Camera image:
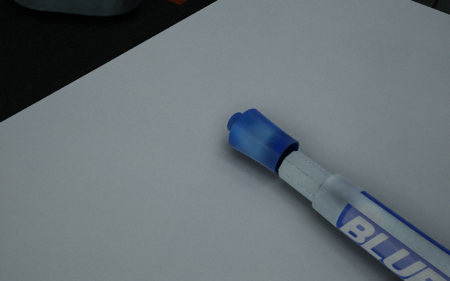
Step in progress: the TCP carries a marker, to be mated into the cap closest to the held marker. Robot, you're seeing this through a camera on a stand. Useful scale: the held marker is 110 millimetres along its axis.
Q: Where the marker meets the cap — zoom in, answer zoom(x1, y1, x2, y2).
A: zoom(270, 110, 390, 230)
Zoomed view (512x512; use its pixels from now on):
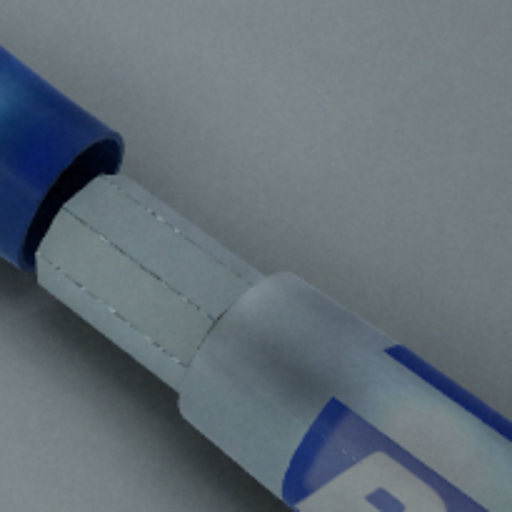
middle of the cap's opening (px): [71, 203]
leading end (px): [81, 229]
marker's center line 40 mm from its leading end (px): [435, 493]
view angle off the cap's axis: 71°
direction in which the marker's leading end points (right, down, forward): [-0.66, -0.52, 0.53]
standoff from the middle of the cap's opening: 2.1 mm
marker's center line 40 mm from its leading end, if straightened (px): [452, 486]
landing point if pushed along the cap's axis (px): [63, 216]
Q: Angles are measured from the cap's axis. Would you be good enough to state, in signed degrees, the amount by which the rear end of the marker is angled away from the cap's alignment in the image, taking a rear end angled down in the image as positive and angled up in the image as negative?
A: +2°
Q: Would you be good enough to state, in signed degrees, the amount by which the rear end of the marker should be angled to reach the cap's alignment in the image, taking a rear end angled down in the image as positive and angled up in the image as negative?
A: -2°
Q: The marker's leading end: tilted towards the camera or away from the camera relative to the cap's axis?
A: away
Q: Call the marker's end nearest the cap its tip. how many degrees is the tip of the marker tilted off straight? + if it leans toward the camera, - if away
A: -6°
